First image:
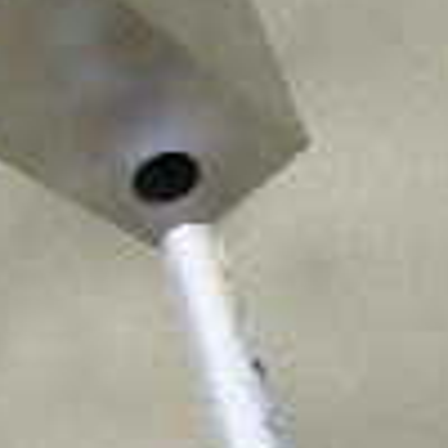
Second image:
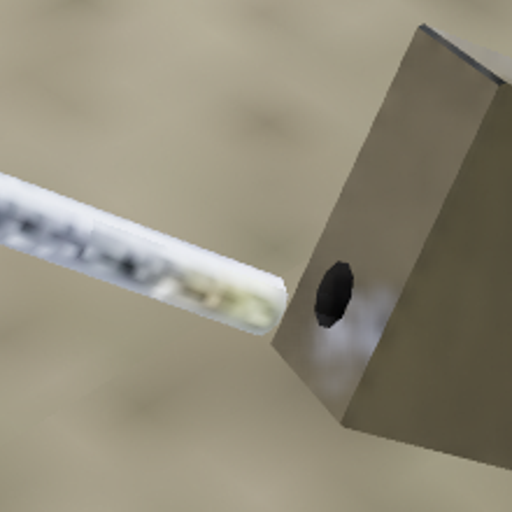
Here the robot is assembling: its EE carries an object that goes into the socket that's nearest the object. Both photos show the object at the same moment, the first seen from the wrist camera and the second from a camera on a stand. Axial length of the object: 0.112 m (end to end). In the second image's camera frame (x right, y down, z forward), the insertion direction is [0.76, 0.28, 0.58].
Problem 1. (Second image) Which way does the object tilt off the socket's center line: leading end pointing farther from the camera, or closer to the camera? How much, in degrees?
1.8 degrees farther
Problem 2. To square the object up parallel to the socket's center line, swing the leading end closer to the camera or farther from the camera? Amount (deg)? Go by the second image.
1.8 degrees closer
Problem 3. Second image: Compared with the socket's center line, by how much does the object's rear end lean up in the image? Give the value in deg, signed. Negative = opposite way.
+3.5
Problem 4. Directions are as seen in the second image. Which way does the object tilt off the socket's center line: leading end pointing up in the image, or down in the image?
down
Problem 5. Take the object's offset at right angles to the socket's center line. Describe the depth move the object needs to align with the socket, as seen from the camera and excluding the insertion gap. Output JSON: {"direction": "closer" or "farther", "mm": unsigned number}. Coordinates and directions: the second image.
{"direction": "closer", "mm": 2.8}
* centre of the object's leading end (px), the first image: [188, 242]
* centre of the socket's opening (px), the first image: [166, 178]
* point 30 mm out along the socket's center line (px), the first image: [253, 434]
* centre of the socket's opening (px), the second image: [333, 294]
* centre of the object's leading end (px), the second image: [271, 307]
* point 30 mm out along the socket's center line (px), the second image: [64, 214]
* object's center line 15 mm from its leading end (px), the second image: [144, 261]
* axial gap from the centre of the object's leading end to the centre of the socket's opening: 4.8 mm
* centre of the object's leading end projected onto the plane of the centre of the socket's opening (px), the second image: [311, 319]
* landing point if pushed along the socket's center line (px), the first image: [176, 205]
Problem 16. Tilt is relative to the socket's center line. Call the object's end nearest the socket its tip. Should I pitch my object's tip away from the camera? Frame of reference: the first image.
No.
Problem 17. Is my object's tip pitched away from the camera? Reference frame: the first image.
Yes.
